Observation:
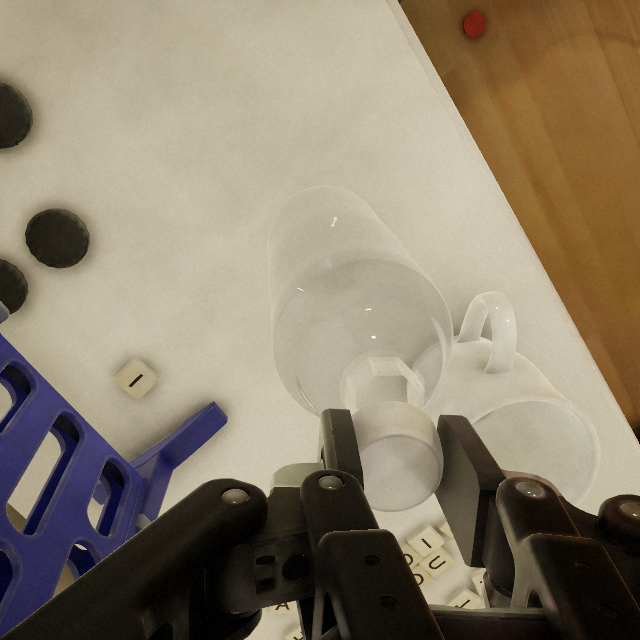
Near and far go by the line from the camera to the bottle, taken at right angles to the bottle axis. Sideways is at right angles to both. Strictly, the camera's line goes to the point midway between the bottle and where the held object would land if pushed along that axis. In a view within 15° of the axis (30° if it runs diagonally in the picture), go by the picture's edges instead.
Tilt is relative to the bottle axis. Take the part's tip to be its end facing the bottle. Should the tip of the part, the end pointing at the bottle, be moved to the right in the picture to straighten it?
No

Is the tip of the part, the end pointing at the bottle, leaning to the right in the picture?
Yes

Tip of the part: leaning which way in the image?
Right

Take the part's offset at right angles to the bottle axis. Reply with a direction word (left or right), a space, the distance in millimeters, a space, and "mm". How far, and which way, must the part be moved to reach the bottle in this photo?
right 4 mm

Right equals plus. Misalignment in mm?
-4 mm

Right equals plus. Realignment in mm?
4 mm

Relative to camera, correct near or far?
Near
